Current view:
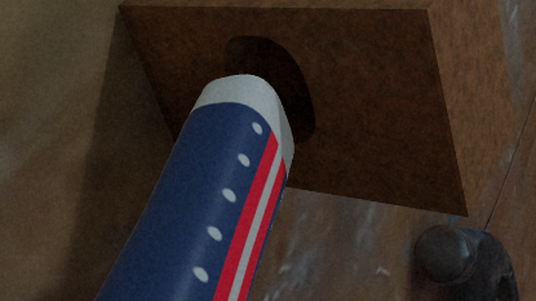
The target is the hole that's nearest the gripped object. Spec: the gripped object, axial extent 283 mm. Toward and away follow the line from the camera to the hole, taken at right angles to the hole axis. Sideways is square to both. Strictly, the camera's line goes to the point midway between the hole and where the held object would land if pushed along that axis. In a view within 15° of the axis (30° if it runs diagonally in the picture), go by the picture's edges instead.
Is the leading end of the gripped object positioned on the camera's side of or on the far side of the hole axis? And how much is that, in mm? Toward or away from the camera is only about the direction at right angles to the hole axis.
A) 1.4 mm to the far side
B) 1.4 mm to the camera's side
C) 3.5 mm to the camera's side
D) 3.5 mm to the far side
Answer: C

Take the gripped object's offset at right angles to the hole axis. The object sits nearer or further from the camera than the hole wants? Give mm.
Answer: Nearer, 3.5 mm.

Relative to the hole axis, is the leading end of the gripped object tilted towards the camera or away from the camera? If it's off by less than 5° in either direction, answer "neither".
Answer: away

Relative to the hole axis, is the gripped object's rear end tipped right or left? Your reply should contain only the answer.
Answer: right

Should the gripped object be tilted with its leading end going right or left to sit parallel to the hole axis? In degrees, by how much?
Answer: 13° right

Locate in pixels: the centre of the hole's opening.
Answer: (268, 91)

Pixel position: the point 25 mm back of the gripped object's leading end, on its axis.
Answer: (227, 176)

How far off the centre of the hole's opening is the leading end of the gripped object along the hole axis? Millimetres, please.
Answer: 12.8 mm

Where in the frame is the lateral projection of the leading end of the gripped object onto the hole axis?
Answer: (243, 117)

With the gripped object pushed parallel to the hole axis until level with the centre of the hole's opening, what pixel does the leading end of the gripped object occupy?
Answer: (278, 88)
